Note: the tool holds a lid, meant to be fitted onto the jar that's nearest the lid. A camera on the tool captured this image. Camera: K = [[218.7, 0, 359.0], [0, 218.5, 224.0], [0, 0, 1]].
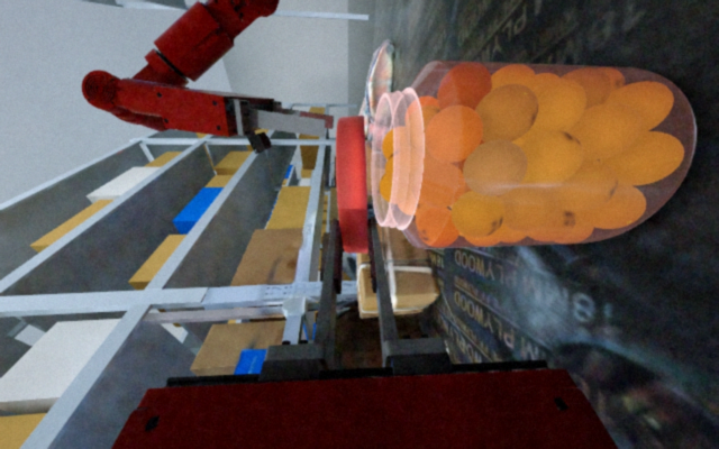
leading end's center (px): [365, 187]
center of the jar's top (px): [379, 164]
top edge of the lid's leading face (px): [363, 117]
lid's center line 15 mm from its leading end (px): [349, 188]
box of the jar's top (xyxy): [371, 92, 394, 226]
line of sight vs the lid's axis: 89.0 deg
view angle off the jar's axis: 80.1 deg
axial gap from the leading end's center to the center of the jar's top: 15 mm
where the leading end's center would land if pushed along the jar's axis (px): [380, 187]
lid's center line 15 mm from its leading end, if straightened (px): [349, 187]
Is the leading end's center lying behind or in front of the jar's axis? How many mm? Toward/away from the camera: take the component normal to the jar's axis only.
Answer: Hard to tell from this view: probably between 16 mm in front and 10 mm behind. A closer look or another angle would help.
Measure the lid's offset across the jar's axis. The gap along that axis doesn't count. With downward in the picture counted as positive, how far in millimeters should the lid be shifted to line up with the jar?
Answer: -22 mm
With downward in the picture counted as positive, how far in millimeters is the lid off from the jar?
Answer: +22 mm
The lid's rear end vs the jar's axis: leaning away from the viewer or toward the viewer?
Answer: away
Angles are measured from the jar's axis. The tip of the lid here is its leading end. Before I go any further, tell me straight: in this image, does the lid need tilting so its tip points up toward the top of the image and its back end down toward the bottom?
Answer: No
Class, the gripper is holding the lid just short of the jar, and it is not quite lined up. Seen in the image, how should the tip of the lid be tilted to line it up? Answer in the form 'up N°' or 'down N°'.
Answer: down 1.7°
